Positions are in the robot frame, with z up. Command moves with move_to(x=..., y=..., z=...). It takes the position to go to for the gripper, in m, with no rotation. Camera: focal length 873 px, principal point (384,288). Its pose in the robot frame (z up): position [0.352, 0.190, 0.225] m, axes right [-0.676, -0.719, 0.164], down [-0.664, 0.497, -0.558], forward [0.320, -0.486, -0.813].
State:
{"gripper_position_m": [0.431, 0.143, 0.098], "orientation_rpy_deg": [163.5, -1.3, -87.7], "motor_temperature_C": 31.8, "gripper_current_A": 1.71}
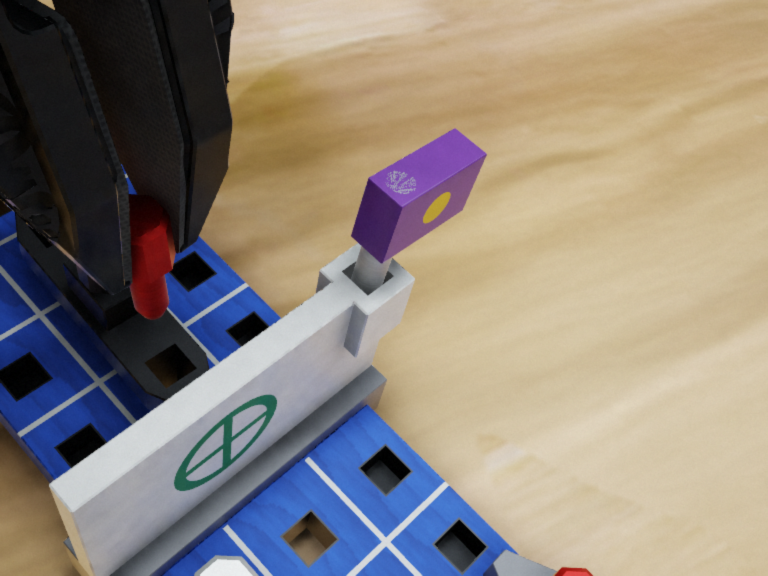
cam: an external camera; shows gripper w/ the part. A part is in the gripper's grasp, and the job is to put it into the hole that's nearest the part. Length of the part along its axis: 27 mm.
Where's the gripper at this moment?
[0.431, 0.143, 0.098]
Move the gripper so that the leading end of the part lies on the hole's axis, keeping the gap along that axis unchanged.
move_to(x=0.429, y=0.141, z=0.098)
